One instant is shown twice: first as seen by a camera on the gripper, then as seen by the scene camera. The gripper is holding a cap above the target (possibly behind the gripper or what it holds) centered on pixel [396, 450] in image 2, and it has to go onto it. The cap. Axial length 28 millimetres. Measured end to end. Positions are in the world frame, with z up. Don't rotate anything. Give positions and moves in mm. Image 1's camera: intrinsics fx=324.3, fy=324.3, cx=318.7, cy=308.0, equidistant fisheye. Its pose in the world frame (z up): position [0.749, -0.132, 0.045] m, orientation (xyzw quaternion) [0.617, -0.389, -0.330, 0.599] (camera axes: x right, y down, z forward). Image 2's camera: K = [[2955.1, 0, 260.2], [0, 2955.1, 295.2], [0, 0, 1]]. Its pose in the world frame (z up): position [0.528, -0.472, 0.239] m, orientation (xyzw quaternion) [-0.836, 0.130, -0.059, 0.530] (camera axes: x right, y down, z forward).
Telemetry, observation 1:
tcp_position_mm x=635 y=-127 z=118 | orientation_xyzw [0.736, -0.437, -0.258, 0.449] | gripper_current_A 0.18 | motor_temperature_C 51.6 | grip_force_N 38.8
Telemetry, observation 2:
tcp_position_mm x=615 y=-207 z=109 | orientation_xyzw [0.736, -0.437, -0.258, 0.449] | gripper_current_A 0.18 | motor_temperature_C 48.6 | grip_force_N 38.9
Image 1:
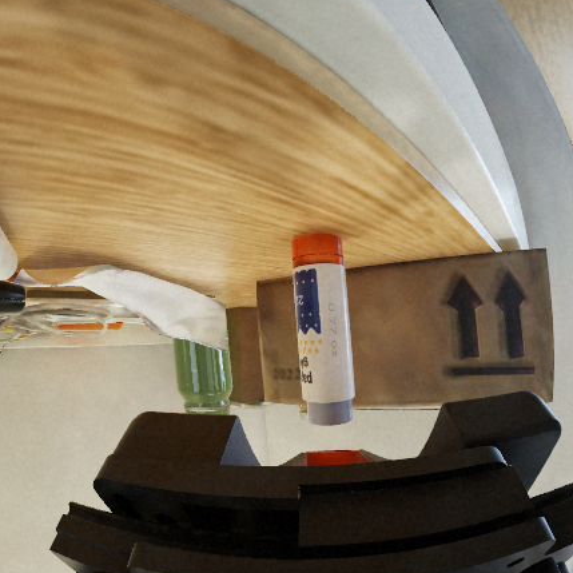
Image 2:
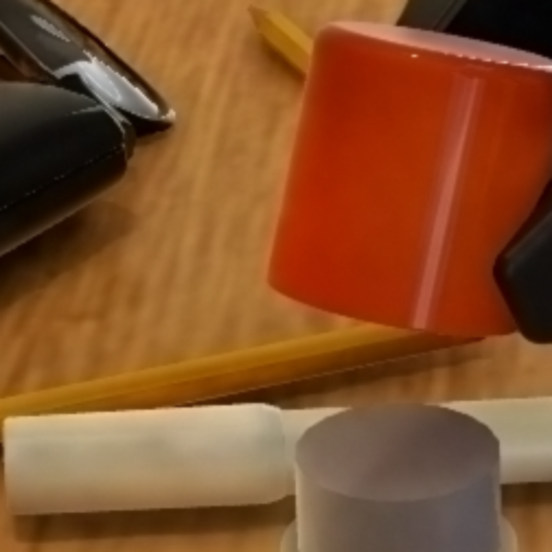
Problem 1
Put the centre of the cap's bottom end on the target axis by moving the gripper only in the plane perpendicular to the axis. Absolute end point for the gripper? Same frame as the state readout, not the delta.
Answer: x=615 y=-207 z=109
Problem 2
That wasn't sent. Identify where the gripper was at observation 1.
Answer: x=635 y=-127 z=118
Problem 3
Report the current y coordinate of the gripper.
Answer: -207 mm
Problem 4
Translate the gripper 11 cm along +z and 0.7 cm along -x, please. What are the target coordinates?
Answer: x=608 y=-207 z=219
